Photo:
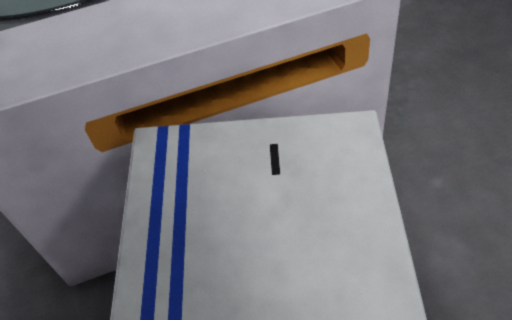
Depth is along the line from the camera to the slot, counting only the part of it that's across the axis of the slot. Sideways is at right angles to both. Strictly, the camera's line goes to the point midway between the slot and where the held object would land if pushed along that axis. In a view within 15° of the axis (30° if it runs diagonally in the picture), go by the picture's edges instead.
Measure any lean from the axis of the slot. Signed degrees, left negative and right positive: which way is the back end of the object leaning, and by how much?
-19°
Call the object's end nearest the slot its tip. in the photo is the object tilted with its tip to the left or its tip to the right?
right
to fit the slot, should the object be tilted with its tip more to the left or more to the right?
left
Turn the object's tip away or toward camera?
away
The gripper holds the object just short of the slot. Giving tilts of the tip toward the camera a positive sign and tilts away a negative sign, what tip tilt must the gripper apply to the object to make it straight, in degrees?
-4°
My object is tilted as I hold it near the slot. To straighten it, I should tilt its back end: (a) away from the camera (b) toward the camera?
b
